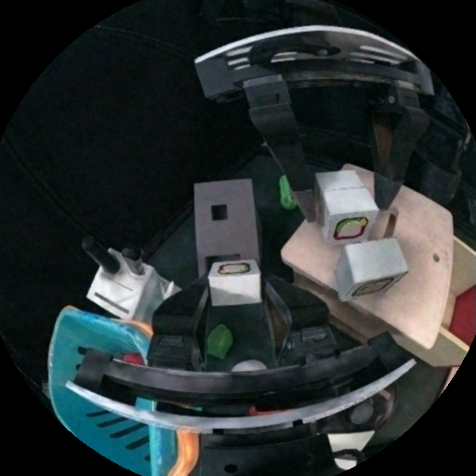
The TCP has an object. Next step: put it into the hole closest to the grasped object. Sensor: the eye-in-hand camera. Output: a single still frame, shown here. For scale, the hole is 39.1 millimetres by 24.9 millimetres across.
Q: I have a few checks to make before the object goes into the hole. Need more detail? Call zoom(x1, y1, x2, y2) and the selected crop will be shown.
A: zoom(190, 210, 290, 310)
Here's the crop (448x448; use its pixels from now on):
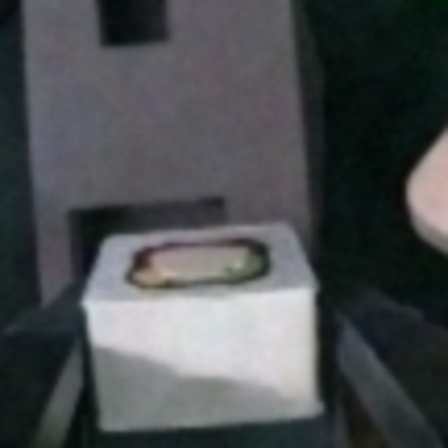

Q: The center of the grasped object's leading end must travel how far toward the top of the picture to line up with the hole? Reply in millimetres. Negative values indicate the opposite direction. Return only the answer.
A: 2.7

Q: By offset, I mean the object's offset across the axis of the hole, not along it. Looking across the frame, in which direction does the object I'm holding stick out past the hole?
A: To the right.

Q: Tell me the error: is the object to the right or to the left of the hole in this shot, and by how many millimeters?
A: To the right, 13.0 millimeters

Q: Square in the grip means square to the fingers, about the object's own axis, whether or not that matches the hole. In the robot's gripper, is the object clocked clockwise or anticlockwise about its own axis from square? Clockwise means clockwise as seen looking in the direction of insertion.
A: Anticlockwise

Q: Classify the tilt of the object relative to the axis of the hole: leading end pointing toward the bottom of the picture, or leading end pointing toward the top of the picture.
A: Up

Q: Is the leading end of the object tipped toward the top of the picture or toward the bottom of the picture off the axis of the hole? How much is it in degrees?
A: Up, 13.3 degrees

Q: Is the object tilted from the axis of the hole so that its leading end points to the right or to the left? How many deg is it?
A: Left, 1.2 degrees

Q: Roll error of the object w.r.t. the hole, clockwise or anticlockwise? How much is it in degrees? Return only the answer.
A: Clockwise, 0.6 degrees

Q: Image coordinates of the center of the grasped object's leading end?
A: (201, 283)

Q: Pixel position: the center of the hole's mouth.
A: (149, 254)

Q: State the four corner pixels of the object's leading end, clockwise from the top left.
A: (105, 235), (289, 222), (294, 327), (117, 340)

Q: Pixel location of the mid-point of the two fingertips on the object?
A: (201, 287)

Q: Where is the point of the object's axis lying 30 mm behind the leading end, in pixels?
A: (203, 346)

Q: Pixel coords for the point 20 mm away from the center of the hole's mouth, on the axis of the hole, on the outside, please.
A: (143, 261)

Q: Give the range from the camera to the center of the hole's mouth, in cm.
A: 19.4 cm

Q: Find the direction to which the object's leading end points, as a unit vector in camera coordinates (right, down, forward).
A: [-0.03, -0.15, 0.99]

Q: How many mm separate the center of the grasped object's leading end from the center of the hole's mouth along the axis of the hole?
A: Hard to tell from nearly end-on: roughly 29 to 50 mm. A look from the side would help.

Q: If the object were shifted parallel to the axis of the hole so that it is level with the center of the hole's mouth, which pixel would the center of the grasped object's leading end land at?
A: (203, 265)
